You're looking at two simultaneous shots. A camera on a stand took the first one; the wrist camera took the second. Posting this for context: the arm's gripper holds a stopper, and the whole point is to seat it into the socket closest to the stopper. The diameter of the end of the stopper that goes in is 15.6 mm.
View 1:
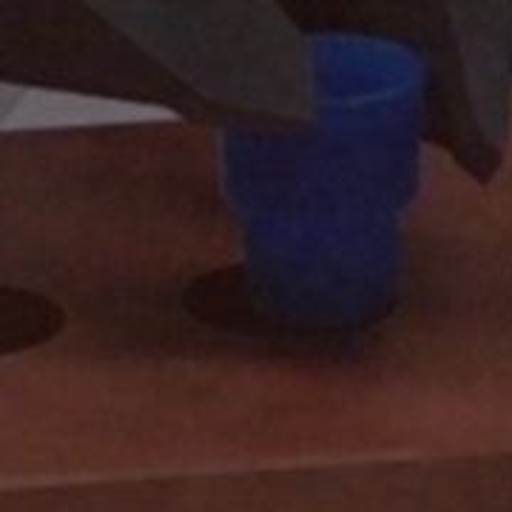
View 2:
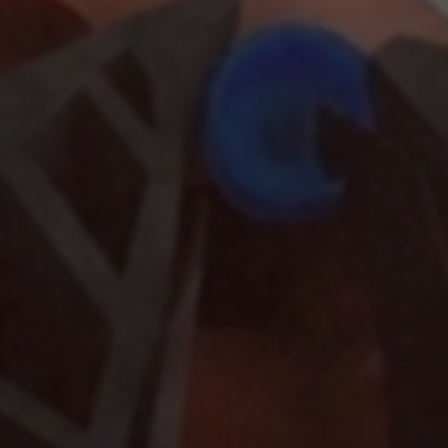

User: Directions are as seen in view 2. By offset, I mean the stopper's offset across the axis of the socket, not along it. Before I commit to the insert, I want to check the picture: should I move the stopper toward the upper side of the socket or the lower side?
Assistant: Move it toward the lower side in the picture.
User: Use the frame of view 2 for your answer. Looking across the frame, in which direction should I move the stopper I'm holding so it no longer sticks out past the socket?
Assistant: To the left.
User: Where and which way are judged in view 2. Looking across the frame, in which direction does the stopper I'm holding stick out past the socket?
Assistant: To the right.
